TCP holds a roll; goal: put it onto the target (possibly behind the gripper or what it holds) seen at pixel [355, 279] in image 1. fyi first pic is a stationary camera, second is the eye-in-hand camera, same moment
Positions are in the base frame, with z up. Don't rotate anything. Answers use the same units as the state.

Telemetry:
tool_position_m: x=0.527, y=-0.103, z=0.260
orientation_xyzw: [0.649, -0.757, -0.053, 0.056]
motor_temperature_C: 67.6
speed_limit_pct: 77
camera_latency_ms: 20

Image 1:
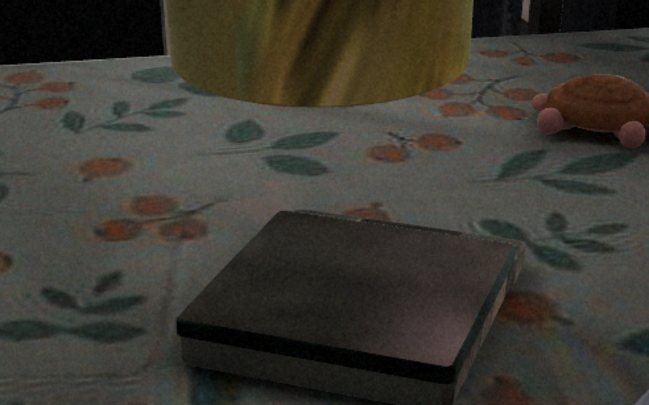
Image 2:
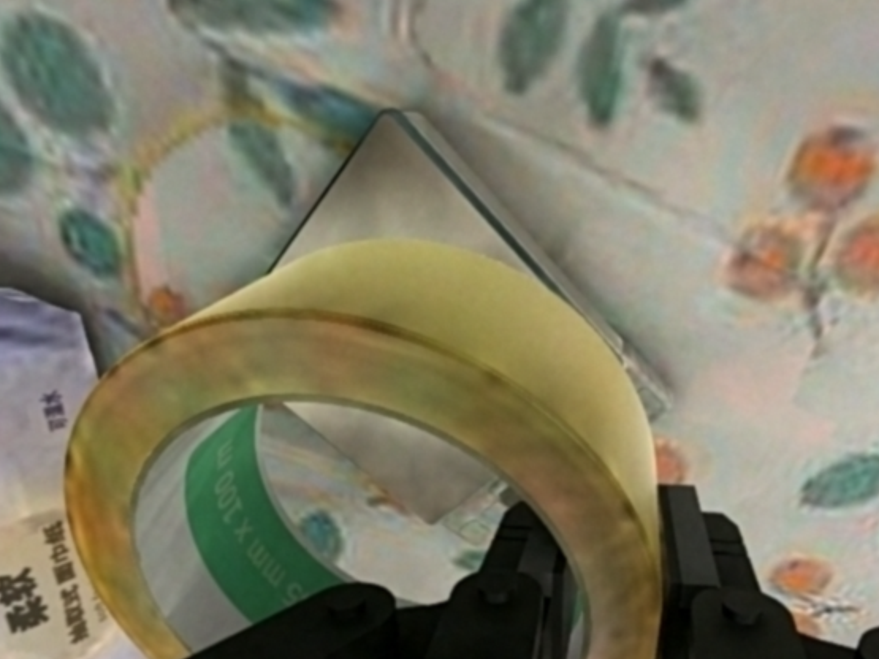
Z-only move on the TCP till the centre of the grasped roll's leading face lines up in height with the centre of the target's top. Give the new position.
x=0.527, y=-0.103, z=0.187
